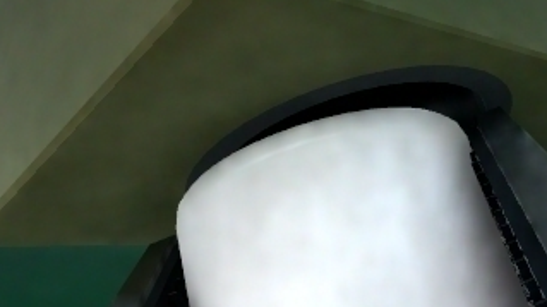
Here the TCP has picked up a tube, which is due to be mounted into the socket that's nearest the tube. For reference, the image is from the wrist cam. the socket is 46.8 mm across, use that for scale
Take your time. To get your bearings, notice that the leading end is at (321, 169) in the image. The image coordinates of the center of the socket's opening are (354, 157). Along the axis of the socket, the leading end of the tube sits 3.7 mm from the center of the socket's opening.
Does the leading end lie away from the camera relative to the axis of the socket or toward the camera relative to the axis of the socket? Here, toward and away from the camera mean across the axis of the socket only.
Toward
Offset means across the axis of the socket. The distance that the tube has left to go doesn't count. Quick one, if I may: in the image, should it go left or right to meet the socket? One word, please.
right
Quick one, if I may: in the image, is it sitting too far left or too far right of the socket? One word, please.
left
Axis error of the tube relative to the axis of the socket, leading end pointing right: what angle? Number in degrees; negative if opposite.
0
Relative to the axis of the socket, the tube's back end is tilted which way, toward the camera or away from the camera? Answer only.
Away
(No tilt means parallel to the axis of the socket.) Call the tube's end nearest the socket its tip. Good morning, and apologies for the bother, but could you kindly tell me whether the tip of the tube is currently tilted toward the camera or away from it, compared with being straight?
Toward
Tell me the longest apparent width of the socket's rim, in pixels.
287
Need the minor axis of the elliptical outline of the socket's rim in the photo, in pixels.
108
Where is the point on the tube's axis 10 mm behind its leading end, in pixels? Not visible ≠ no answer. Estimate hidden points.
(339, 232)
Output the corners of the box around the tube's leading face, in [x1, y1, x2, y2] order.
[177, 100, 455, 224]
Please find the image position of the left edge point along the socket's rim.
(217, 201)
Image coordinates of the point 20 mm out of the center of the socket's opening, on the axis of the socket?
(392, 276)
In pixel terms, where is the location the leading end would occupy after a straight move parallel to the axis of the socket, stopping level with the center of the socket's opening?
(315, 147)
